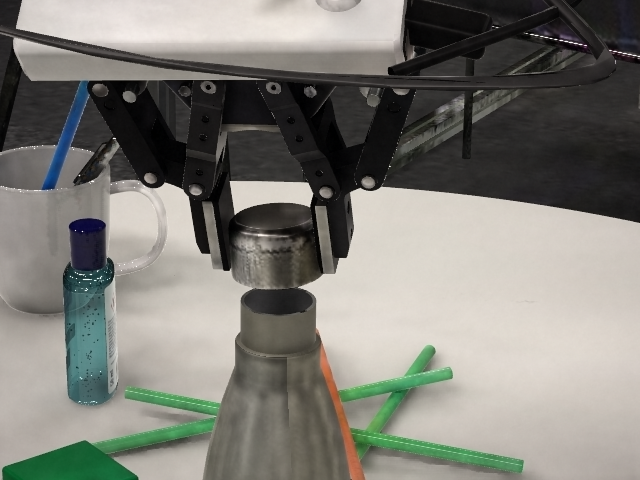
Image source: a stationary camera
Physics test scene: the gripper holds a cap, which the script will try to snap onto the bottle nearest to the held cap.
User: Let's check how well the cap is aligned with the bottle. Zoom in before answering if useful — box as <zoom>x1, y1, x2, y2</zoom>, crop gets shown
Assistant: <zoom>180, 190, 360, 370</zoom>
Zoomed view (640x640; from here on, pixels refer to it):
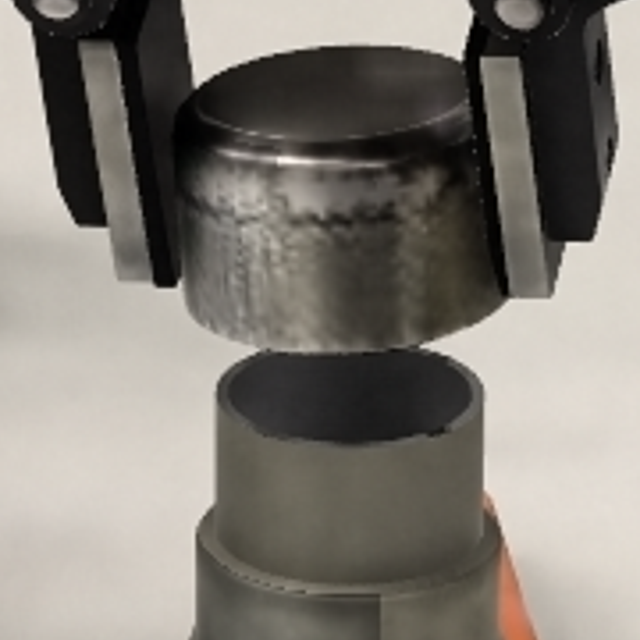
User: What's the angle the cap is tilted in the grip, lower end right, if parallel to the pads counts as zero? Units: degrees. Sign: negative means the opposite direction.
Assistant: 0
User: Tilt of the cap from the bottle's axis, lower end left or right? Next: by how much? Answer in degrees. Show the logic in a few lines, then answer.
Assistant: Lower end at (351, 301)
20 mm back along its center line: (340, 142)
If it were straight, that would be at (351, 144)
The difference has a component of 11.3 px left
At about 8.55 px/mm, that's 11.3 / 8.55 = 1.3 mm
Its tail end leans asin(1.3 / 20) = 4° that way, so its lower end points right
Answer: 4° right
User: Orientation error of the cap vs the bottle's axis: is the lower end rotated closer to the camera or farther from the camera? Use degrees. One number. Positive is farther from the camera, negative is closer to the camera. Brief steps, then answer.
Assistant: Lower end at (351, 301)
20 mm back along its center line: (340, 142)
If it were straight, that would be at (351, 144)
The difference has a component of 1.7 px farther from the camera
At about 3.22 px/mm, that's 1.7 / 3.22 = 0.5 mm
Its tail end leans asin(0.5 / 20) = 1° that way, so its lower end points closer to the camera
Answer: -1
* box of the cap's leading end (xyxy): [186, 240, 516, 364]
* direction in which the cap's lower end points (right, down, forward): [0.05, 0.93, 0.36]
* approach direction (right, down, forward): [-0.01, 0.92, 0.38]
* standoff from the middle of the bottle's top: 11.7 mm
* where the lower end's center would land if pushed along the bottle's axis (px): (350, 391)
